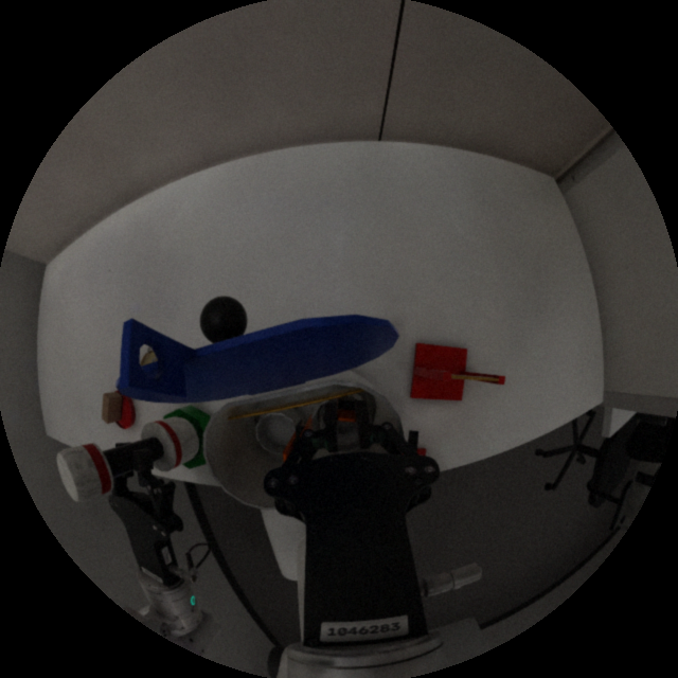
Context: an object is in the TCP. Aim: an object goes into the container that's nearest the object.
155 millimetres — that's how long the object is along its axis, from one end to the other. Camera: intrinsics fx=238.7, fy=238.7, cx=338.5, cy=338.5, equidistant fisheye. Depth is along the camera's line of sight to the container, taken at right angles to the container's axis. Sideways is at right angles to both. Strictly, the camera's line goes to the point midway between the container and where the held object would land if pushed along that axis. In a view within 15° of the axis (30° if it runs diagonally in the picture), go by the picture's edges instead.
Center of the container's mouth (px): [183, 439]
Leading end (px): [183, 437]
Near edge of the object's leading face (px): [196, 431]
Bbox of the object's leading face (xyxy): [168, 417, 199, 457]
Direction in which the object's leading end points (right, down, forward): [0.07, 0.11, 0.99]
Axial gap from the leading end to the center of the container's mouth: 19.1 mm
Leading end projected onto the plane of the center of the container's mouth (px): [192, 433]
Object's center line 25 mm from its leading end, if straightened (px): [170, 444]

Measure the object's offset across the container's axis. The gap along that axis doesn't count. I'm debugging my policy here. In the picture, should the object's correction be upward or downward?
Downward

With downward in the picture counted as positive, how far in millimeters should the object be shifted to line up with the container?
+2.3 mm

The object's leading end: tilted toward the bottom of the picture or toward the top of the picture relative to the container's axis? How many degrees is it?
Down, 3.8 degrees

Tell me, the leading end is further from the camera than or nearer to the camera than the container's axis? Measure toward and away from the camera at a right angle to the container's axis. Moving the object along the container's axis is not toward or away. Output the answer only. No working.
Nearer

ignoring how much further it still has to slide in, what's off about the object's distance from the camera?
it's too close
